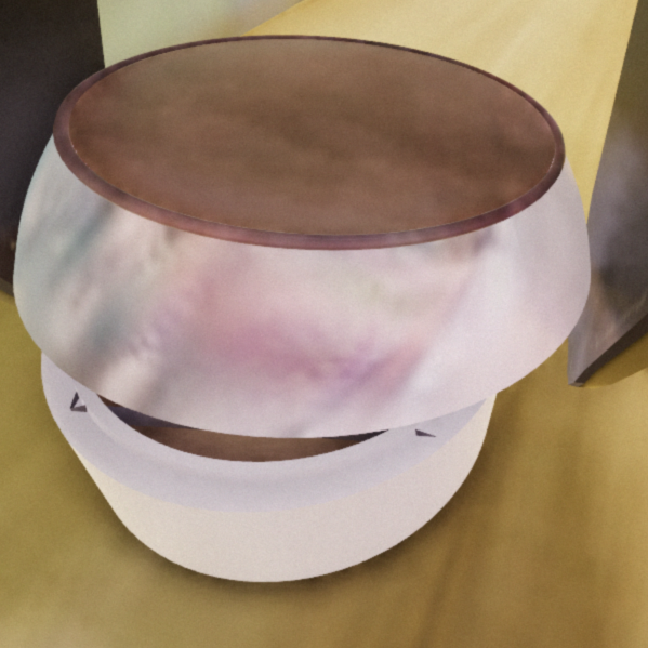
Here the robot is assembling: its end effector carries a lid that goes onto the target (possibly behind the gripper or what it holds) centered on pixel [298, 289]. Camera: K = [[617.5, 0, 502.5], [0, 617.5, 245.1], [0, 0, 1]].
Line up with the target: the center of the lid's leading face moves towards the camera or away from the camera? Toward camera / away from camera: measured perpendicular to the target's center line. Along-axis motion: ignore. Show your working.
Bottom at (335, 224), target at (298, 289)
Gap along the axis ≈ 20.3 mm
Pushed straight on, it lands at (340, 317)
Its miss has a component of 32.2 px towards the camera
Scale that way ≈ 4.29 px/mm
Offset = 32.2 / 4.29 = 7.5 mm
Answer: Away
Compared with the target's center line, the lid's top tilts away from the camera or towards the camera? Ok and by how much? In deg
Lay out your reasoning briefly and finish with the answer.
If it were straight, the lid would be seen about 50° from end-on
It's seen about 57° from end-on
Its top leans 57 - 50 = 7° away from the camera, so its bottom points towards the camera
Answer: Away, 7 degrees
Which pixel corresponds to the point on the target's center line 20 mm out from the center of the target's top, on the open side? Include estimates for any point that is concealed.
(288, 197)
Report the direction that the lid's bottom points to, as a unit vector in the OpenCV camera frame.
[-0.15, 0.82, 0.55]
